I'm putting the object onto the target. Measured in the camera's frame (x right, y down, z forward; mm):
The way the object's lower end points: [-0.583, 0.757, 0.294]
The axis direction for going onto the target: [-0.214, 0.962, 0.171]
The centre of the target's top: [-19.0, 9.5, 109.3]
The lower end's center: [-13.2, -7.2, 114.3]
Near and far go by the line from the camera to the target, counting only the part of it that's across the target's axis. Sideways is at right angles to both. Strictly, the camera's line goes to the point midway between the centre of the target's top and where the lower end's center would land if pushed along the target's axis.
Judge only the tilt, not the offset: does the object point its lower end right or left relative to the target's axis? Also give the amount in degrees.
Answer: 22 degrees left
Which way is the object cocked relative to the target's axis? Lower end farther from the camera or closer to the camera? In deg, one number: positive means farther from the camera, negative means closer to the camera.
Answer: 12
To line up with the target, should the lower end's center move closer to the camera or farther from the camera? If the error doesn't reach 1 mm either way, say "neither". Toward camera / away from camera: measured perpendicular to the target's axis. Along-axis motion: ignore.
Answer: Closer
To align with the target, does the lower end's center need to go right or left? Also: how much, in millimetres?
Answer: 3 mm left
